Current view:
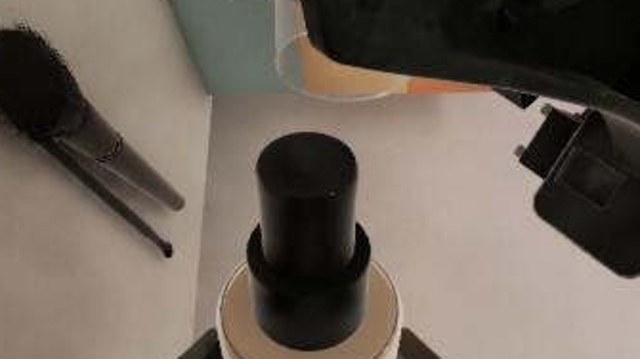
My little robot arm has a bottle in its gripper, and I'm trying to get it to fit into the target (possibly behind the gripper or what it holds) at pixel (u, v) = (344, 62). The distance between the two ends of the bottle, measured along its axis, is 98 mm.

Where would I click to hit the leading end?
(306, 160)

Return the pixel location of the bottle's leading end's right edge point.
(359, 161)

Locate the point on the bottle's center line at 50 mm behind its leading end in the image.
(310, 336)

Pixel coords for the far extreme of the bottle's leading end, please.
(308, 127)

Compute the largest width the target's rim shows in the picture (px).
132 px

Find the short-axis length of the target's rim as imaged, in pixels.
69 px

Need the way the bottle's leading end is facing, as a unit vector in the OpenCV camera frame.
[0.02, -0.68, -0.73]

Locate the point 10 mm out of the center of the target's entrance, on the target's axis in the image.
(343, 113)

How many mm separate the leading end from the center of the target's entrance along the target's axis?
8.6 mm

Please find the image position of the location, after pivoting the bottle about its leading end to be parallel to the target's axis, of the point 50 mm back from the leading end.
(310, 343)

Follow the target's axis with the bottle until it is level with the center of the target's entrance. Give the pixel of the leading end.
(306, 115)

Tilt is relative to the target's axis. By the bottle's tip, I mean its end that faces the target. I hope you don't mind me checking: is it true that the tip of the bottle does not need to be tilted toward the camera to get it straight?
Yes

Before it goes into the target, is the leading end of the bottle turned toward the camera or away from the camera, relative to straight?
toward

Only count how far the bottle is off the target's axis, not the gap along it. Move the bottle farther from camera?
Yes

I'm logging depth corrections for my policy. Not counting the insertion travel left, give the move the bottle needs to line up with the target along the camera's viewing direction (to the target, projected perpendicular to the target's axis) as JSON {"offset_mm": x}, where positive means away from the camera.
{"offset_mm": 14.8}
